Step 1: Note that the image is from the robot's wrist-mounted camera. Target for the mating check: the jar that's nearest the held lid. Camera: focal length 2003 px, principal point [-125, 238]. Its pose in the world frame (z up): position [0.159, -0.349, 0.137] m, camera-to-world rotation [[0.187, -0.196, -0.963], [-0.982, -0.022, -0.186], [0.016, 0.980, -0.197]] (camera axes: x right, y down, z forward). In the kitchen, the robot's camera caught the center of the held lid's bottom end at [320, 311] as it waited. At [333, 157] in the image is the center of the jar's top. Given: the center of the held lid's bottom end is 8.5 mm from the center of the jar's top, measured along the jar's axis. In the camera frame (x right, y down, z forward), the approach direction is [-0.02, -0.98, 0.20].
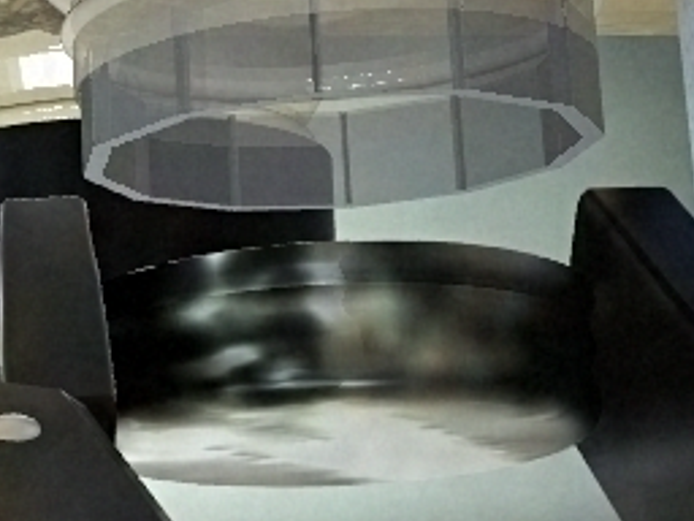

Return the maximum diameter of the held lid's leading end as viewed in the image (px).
533 px

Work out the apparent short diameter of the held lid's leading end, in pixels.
127 px

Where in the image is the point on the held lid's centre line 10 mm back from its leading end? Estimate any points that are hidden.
[328, 428]

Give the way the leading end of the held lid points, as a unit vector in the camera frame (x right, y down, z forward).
[0.00, -0.96, 0.28]

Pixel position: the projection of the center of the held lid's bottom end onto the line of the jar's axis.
[340, 267]

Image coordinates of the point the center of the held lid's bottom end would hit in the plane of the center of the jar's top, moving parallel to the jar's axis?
[314, 214]

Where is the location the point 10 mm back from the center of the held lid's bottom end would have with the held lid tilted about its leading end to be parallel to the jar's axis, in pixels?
[327, 429]

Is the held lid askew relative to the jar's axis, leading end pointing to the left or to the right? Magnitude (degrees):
left, 1 deg

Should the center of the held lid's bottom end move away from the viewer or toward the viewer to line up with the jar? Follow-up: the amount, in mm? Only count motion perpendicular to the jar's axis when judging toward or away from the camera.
toward, 20.9 mm

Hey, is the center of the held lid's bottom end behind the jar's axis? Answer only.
yes

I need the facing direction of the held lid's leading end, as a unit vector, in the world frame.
[-0.08, -0.03, -1.00]

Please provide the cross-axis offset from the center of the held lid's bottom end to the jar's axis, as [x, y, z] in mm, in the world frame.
[19.8, 6.9, 0.0]

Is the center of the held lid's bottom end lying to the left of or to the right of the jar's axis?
left

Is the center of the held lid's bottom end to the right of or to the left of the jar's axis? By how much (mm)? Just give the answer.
left, 1.7 mm

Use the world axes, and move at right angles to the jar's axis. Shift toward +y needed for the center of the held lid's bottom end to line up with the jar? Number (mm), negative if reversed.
6.9

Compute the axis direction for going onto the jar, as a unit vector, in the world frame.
[0.00, 0.00, -1.00]

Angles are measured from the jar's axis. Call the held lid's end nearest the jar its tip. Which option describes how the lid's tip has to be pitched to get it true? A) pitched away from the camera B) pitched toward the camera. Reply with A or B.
B

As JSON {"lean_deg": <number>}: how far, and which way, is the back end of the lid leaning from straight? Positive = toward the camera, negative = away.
{"lean_deg": 5}

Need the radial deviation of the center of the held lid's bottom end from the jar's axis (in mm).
20.9 mm
